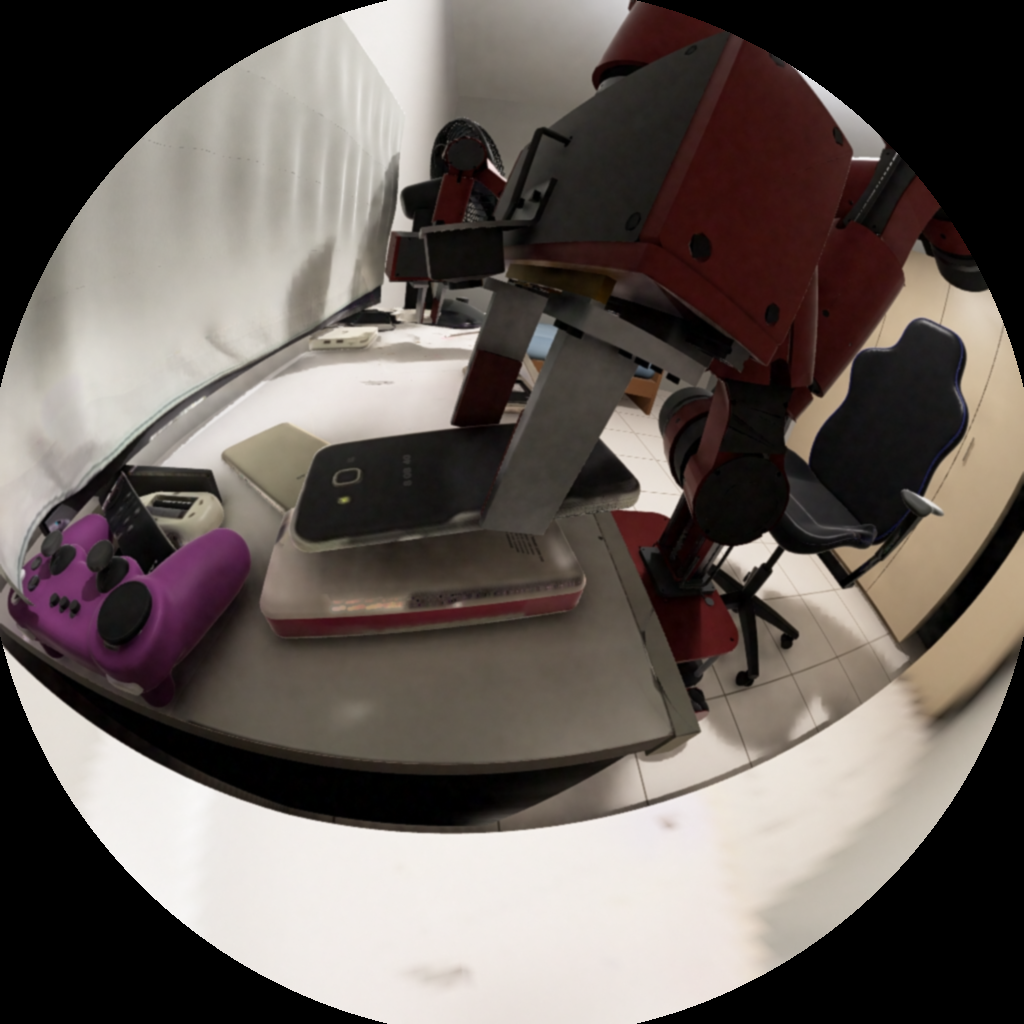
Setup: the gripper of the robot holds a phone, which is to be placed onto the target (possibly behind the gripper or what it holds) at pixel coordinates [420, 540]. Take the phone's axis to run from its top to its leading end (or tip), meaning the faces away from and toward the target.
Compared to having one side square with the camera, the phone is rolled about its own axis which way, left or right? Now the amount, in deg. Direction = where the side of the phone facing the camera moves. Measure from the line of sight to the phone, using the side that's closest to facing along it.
Right, 6.5°
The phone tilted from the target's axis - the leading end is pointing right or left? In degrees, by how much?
Right, 6.5°
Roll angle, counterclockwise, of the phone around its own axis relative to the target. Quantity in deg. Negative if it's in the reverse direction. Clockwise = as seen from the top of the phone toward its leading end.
-1.0
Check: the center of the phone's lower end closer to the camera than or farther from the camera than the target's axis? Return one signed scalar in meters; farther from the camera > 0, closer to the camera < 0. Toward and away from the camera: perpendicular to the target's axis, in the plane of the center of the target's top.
0.007
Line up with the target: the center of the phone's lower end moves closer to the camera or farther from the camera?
Closer
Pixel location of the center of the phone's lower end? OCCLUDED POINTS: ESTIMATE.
x=462, y=478
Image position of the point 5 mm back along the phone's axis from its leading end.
x=462, y=468
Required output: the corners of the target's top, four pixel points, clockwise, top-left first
x=287, y=505, x=540, y=493, x=585, y=576, x=260, y=603
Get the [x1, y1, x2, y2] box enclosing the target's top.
[260, 493, 585, 603]
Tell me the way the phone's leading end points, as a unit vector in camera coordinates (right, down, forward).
[-0.04, 0.77, 0.63]
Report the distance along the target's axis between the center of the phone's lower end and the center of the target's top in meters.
0.032 m
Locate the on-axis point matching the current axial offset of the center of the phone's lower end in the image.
x=419, y=485
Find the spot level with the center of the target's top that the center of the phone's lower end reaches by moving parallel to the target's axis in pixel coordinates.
x=458, y=532
